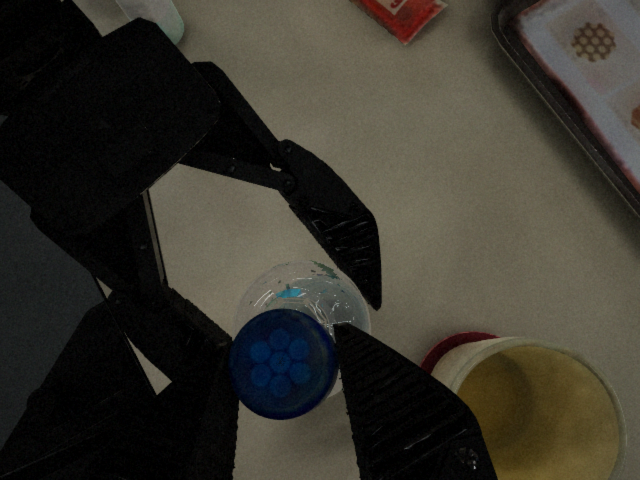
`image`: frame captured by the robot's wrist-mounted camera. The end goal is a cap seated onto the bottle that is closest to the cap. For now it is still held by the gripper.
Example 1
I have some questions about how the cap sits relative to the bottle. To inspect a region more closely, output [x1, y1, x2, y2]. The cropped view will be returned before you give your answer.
[200, 260, 420, 480]
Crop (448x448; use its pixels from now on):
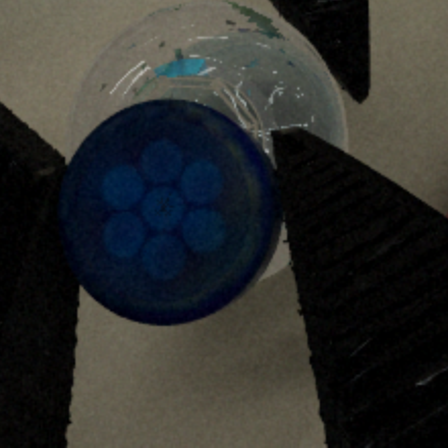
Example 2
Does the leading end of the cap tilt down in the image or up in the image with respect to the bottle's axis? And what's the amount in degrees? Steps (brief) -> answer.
Leading end at [181, 209]
10 mm back along its center line: [170, 208]
If it were straight, that would be at [171, 216]
The difference has a component of 7.1 px up in the image
At about 7.24 px/mm, that's 7.1 / 7.24 = 1.0 mm
Its back end leans asin(1.0 / 10) = 6° that way, so its leading end points down in the image
=> down, 6 degrees
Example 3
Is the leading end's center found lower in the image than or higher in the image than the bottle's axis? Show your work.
Leading end at [181, 209], bottle at [182, 147]
Gap along the axis ≈ 14.5 mm
Pushed straight on, it lands at [193, 201]
Its miss has a component of 53.7 px down in the image
Scale that way ≈ 6.05 px/mm
Offset = 53.7 / 6.05 = 8.9 mm
=> lower
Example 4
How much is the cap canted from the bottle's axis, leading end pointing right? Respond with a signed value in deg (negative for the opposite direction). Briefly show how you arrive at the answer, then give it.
Leading end at [181, 209]
10 mm back along its center line: [170, 208]
If it were straight, that would be at [171, 216]
The difference has a component of 1.4 px left
At about 6.96 px/mm, that's 1.4 / 6.96 = 0.2 mm
Its back end leans asin(0.2 / 10) = 1° that way, so its leading end points right
=> +1
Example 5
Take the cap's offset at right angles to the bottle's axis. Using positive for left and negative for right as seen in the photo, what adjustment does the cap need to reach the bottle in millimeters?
+1.9 mm
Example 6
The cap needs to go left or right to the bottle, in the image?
Left
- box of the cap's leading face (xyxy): [82, 107, 282, 317]
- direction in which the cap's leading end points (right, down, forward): [0.09, 0.27, 0.96]
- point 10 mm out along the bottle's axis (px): [173, 149]
